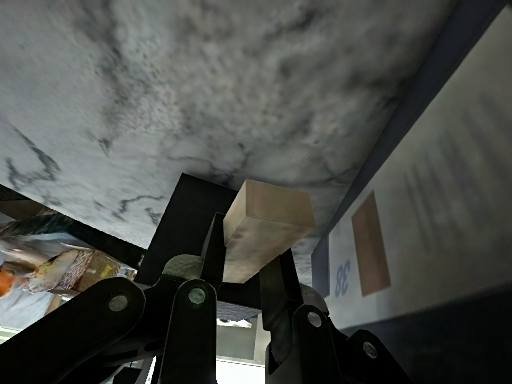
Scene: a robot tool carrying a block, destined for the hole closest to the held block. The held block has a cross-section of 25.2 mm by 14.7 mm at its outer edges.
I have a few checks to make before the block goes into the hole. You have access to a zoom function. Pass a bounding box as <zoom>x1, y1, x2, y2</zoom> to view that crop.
<zoom>160, 190, 320, 350</zoom>
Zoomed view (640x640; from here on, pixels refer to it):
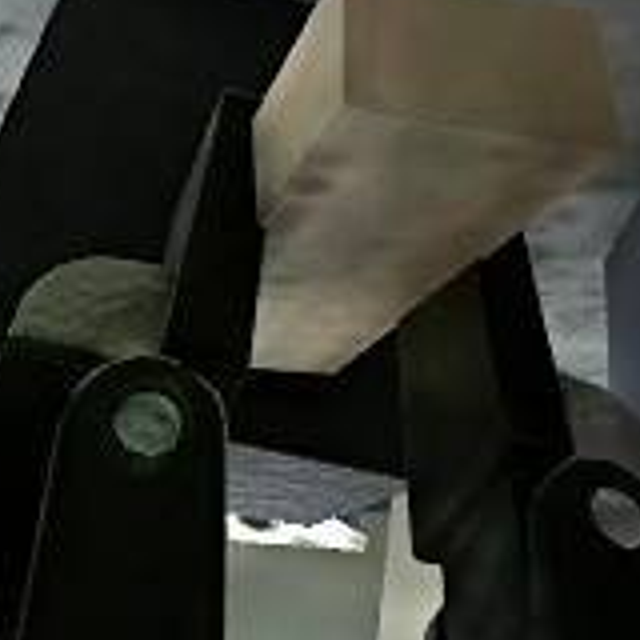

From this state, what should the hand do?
Twist the block 9° clockwise, as seen from its tail end. Then guide it straight in.

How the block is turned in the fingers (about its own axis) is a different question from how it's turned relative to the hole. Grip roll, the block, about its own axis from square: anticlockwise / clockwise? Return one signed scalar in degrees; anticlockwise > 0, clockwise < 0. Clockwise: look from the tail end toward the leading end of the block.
8
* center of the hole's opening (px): [245, 329]
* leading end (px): [253, 316]
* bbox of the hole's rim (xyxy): [137, 251, 340, 411]
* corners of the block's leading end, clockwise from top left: [173, 259], [335, 276], [334, 375], [161, 362]
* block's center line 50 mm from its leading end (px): [376, 176]
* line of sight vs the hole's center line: 21°
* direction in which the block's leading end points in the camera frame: [-0.37, 0.56, 0.74]
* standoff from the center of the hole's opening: 5.0 mm
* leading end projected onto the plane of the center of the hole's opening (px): [245, 326]
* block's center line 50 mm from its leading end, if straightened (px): [377, 177]
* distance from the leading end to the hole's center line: 0.5 mm
